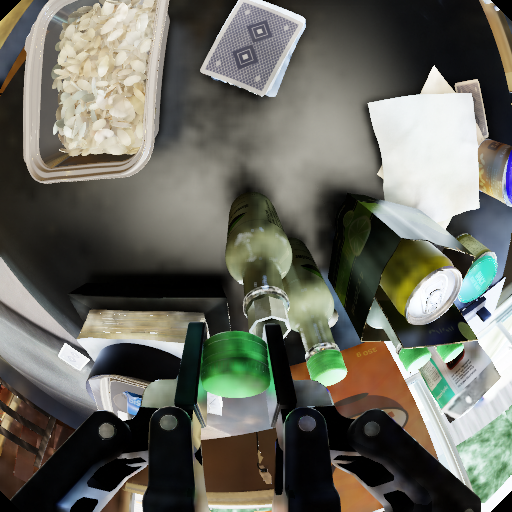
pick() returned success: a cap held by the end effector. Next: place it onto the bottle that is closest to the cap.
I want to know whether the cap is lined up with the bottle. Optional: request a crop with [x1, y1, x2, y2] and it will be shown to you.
[140, 220, 330, 410]
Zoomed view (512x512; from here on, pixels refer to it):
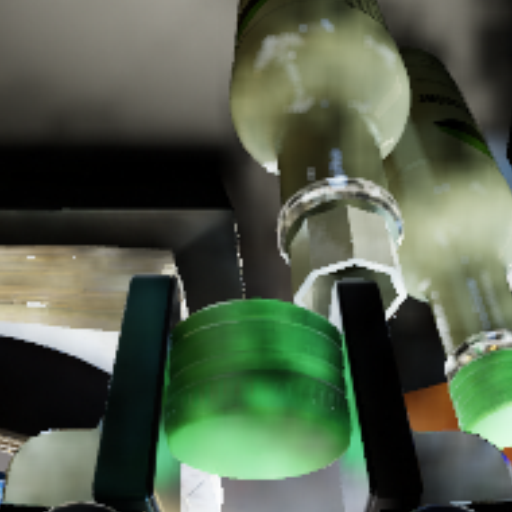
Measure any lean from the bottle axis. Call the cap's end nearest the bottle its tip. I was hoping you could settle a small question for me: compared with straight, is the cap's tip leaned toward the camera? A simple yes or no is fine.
Yes
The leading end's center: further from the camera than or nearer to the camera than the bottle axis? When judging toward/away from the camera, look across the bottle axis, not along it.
Nearer
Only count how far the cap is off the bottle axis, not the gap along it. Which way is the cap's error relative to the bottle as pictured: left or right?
Left
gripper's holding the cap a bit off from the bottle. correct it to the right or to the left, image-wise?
to the right
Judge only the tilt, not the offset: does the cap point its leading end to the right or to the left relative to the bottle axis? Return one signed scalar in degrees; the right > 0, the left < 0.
1
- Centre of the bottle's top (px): (350, 298)
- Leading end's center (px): (255, 343)
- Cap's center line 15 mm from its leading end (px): (257, 436)
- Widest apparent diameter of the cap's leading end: 176 px
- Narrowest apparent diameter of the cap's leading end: 92 px
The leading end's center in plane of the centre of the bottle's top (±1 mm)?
No
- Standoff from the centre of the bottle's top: 19.0 mm
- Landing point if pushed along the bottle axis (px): (255, 253)
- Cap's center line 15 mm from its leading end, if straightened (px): (257, 432)
